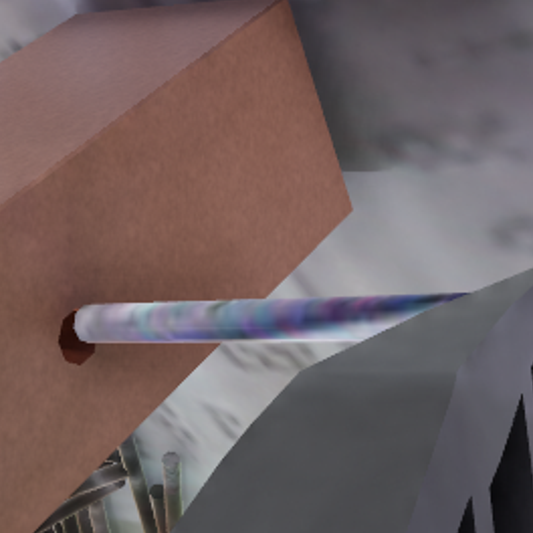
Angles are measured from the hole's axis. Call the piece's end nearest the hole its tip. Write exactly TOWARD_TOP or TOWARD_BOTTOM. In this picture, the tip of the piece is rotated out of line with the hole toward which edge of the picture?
TOWARD_BOTTOM
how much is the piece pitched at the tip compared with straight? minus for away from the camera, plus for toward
-1.9°
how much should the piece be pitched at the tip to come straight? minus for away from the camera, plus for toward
+1.9°
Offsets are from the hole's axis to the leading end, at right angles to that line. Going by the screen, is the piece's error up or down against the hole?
The error is up on the screen.
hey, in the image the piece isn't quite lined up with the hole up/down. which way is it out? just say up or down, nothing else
up
